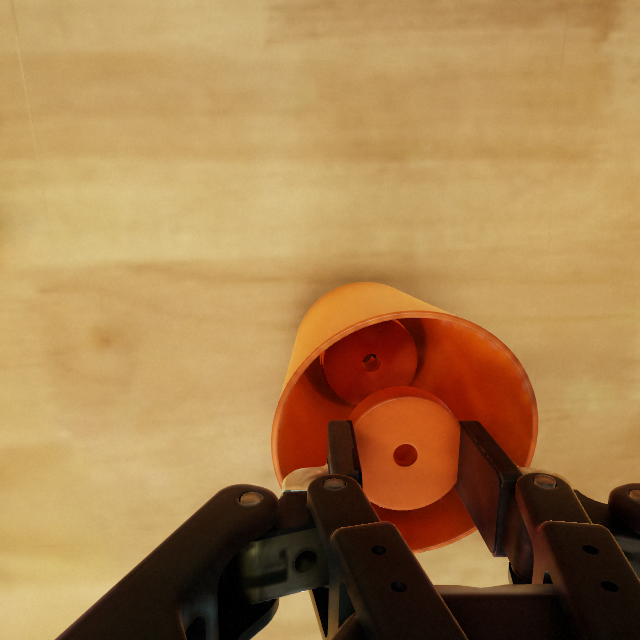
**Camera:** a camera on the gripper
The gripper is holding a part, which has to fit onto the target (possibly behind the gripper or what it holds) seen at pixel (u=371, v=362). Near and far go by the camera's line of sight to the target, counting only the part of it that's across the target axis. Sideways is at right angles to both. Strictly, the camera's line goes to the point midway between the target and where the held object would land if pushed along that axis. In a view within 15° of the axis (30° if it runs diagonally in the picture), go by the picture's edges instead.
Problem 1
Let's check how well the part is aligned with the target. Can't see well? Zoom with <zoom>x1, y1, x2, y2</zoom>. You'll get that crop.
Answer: <zoom>270, 270, 540, 540</zoom>
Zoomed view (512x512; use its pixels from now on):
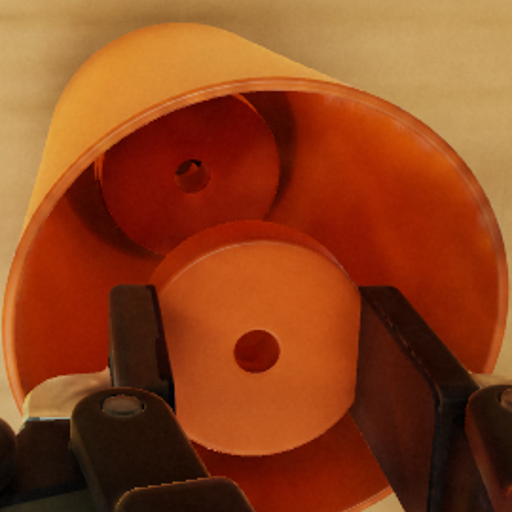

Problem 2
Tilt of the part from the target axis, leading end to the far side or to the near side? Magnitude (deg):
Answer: 5° to the far side

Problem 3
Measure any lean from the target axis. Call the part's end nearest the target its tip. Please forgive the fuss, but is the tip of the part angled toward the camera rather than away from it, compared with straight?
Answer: No

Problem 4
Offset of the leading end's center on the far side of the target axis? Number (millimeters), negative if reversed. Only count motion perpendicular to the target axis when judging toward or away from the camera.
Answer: 10
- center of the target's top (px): [191, 175]
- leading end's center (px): [245, 324]
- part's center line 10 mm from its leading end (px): [257, 350]
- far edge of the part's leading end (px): [288, 416]
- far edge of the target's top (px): [225, 250]
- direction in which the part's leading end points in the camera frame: [-0.03, -0.20, 0.98]
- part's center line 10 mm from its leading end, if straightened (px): [259, 355]
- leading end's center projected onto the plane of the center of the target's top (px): [200, 221]
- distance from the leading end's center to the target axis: 10 mm
